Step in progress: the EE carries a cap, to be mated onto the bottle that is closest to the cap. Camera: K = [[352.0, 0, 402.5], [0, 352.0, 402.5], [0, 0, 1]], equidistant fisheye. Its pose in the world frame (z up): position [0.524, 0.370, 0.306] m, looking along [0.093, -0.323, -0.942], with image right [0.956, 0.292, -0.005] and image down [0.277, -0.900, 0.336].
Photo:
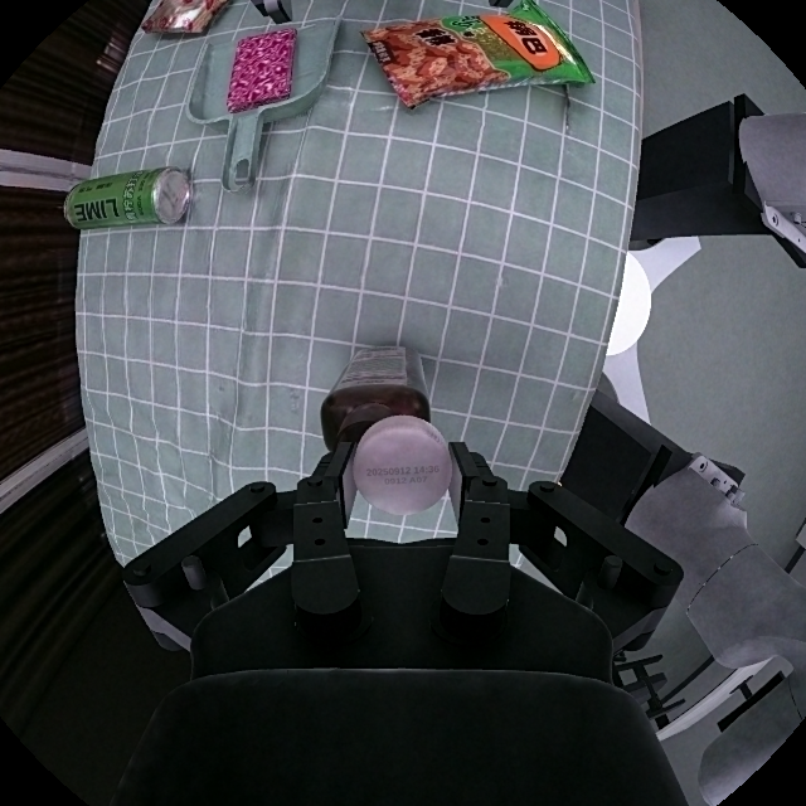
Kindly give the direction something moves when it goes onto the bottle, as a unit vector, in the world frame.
[0.00, 0.00, -1.00]
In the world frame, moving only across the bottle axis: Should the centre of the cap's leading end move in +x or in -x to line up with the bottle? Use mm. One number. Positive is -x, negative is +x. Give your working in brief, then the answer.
Move right ≈ -15.5 mm, along [0.98, 0.18, 0.00]
Move away from the camera ≈ 3.2 mm, along [0.18, -0.98, 0.00]
x: -15.5 × 0.98 + 3.2 × 0.18 = -14.6 mm
Answer: 14.6
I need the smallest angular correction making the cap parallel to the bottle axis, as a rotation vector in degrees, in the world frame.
[6, 2, 0]
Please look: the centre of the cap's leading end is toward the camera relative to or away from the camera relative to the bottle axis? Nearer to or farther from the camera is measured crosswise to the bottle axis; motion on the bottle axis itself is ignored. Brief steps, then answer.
Leading end at (402, 459), bottle at (369, 454)
Gap along the axis ≈ 7.4 mm
Pushed straight on, it lands at (402, 452)
Its miss has a component of 6.1 px toward the camera
Scale that way ≈ 1.89 px/mm
Offset = 6.1 / 1.89 = 3.2 mm
Answer: toward
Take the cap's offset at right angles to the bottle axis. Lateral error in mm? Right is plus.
15.5 mm
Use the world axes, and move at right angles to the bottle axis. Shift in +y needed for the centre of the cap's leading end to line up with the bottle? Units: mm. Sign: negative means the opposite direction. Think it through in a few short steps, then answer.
Move right ≈ -15.5 mm, along [0.98, 0.18, 0.00]
Move away from the camera ≈ 3.2 mm, along [0.18, -0.98, 0.00]
y: -15.5 × 0.18 + 3.2 × -0.98 = -5.9 mm
Answer: -5.9
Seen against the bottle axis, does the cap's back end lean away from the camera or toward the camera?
toward
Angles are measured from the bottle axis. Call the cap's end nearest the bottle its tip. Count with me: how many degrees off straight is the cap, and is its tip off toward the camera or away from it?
6 degrees, away from the camera.
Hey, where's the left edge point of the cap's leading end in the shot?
(356, 454)
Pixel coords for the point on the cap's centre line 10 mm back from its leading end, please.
(402, 468)
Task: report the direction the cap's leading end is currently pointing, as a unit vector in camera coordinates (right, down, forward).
[0.00, -0.24, 0.97]
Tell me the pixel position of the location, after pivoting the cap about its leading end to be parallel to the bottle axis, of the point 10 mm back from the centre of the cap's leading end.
(402, 471)
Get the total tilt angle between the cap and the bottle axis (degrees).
6 deg
